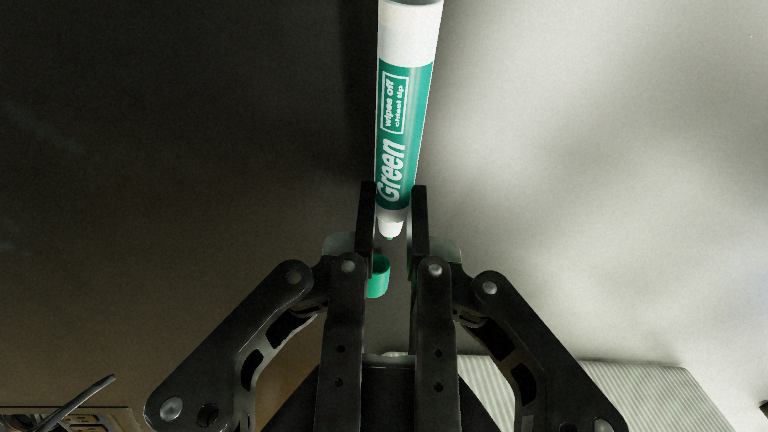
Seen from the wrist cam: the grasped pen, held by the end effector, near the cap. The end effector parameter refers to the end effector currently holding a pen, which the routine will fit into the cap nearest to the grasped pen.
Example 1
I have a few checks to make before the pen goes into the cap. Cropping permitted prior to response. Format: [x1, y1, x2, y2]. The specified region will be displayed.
[300, 160, 460, 320]
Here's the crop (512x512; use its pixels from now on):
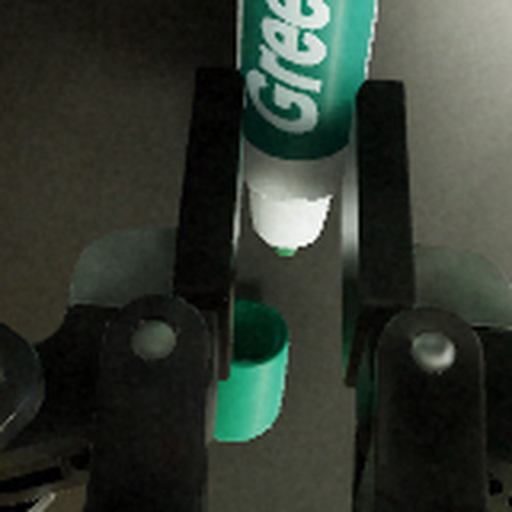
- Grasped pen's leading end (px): (284, 249)
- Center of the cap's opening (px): (244, 331)
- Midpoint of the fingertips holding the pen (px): (296, 117)
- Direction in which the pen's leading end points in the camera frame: [-0.05, 0.67, 0.74]
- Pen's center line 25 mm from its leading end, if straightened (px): (297, 135)
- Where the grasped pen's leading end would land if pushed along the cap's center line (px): (274, 348)
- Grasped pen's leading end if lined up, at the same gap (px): (252, 231)
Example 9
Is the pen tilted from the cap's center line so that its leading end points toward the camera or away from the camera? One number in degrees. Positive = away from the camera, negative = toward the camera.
3.6
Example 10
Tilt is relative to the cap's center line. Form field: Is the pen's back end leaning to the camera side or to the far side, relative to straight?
The back end leans 3.6° to the camera side.
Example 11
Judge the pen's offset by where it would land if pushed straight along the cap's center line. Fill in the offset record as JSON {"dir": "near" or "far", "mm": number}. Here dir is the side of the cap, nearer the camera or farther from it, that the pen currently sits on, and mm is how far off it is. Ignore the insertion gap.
{"dir": "near", "mm": 3.2}
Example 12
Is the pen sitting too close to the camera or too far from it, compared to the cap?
Too close
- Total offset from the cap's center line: 0.65 cm
